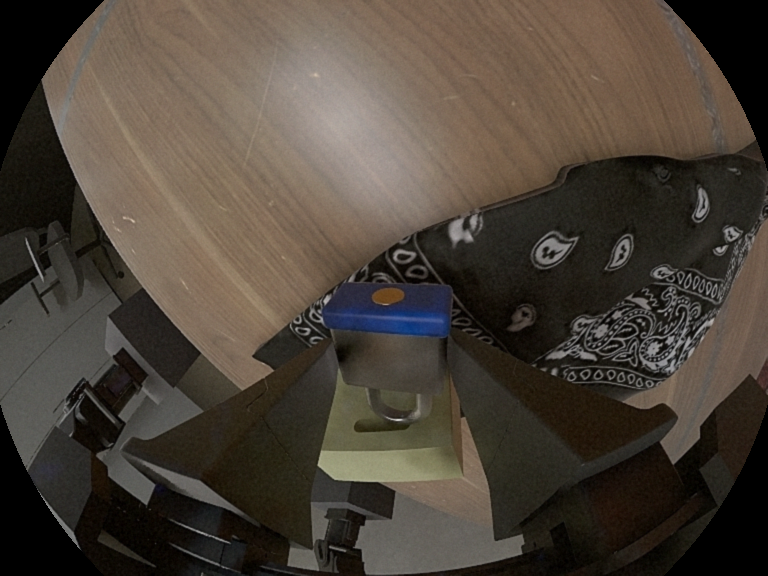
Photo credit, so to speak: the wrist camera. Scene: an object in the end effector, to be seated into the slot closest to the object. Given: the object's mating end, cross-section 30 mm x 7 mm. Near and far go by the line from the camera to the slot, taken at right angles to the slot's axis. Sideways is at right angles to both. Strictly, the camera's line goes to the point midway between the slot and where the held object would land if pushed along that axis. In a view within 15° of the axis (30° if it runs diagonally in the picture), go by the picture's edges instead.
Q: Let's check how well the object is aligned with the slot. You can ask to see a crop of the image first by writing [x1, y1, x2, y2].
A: [300, 260, 530, 490]
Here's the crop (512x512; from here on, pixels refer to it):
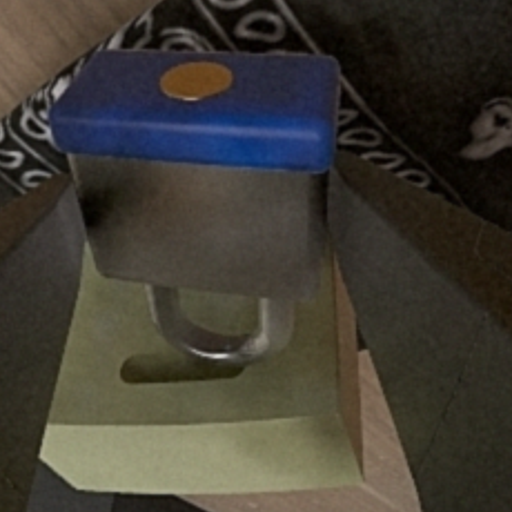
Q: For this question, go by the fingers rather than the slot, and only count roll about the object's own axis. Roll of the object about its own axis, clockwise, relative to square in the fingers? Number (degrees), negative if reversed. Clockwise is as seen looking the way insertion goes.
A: 14.7
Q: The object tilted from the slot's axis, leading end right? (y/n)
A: no
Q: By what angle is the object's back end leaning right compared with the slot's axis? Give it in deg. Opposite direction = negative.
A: 12.3
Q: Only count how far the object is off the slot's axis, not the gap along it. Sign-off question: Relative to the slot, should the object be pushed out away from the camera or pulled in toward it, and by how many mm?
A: Out away from the camera, 8.7 mm
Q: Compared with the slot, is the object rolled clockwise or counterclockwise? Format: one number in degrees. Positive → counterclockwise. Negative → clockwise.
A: -6.9
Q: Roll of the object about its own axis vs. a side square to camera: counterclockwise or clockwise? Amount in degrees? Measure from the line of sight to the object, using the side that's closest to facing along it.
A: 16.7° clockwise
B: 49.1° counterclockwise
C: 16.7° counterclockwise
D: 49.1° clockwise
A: A
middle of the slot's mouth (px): (181, 366)
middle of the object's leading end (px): (224, 359)
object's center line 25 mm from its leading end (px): (217, 286)
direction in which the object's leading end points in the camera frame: [0.10, 0.88, 0.46]
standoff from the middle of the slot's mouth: 5.7 mm
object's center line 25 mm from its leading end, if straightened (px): (187, 291)
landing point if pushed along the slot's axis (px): (231, 372)
